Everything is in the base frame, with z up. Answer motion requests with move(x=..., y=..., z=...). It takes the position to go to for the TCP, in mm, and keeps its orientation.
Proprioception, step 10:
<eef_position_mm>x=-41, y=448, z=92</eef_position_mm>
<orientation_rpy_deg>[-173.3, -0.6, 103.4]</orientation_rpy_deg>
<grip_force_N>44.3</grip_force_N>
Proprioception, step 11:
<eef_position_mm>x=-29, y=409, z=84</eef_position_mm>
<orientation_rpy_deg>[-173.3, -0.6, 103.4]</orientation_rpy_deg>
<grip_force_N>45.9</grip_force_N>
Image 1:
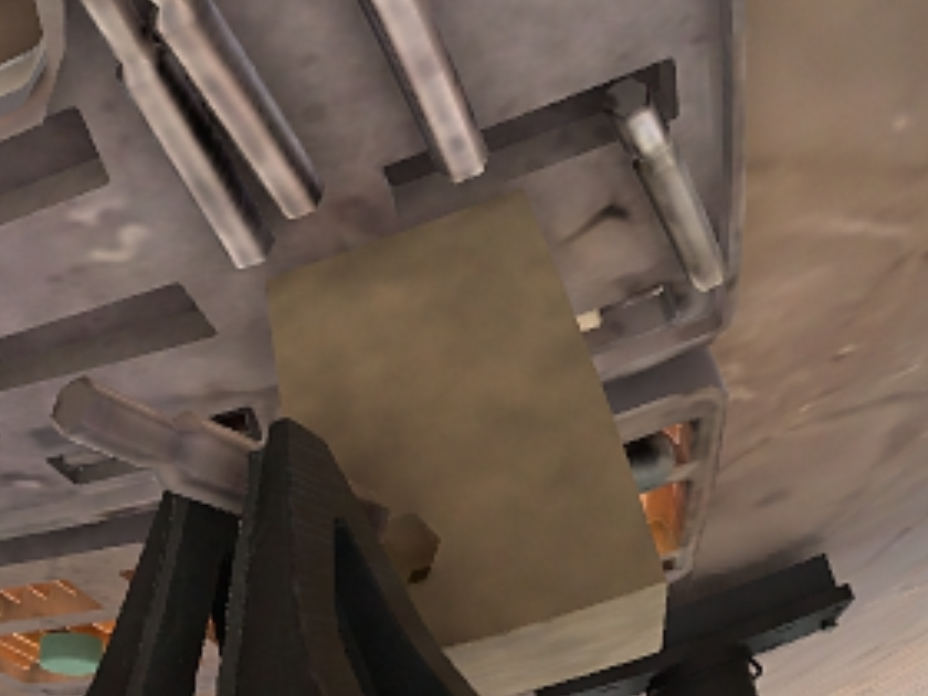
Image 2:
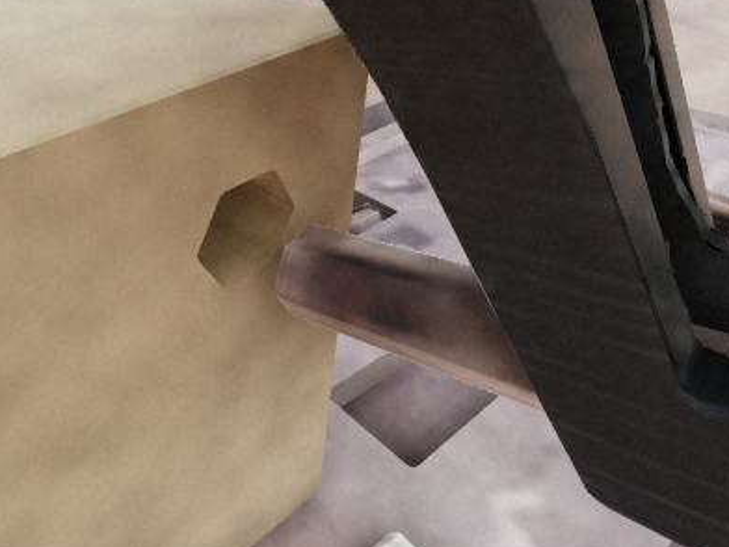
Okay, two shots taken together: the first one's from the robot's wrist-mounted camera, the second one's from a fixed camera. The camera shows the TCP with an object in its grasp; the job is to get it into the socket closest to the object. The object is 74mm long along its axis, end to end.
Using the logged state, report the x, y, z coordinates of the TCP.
x=-29, y=409, z=84
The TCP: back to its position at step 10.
move(x=-41, y=448, z=92)
